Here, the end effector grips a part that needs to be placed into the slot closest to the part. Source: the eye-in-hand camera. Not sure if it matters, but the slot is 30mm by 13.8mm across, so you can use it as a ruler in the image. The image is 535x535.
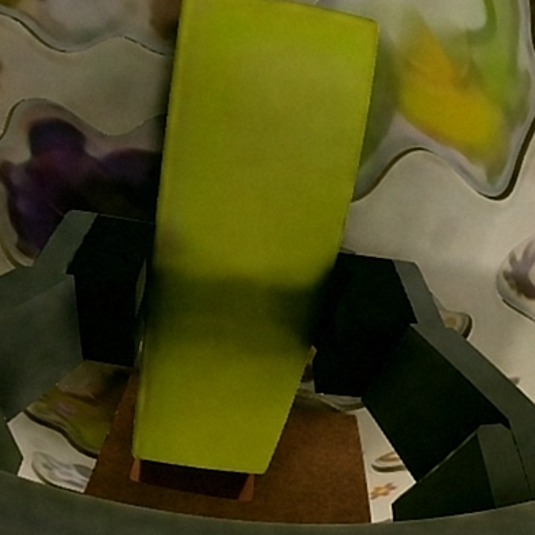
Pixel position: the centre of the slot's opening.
(194,469)

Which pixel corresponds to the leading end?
(200,448)

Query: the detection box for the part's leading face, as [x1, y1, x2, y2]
[130, 419, 265, 476]

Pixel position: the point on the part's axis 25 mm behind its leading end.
(220,362)

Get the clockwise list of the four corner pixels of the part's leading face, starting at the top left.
(140,419), (262,435), (265,476), (130,459)

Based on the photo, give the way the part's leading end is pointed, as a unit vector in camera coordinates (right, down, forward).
[-0.12, 0.94, 0.31]

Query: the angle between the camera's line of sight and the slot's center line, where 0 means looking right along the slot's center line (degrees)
32

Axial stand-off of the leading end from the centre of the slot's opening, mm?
12.0 mm

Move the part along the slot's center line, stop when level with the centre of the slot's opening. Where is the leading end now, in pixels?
(193,474)

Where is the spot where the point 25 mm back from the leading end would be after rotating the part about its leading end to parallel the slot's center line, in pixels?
(217,373)

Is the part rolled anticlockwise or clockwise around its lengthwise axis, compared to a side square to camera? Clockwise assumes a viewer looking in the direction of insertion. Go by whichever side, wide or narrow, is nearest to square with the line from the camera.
anticlockwise

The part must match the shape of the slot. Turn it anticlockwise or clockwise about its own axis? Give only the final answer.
clockwise

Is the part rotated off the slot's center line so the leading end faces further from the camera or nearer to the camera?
nearer

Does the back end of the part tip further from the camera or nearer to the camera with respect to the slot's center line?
further

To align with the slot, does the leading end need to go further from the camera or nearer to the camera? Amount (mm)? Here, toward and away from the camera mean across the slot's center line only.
1.6 mm further

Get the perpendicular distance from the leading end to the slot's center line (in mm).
1.6
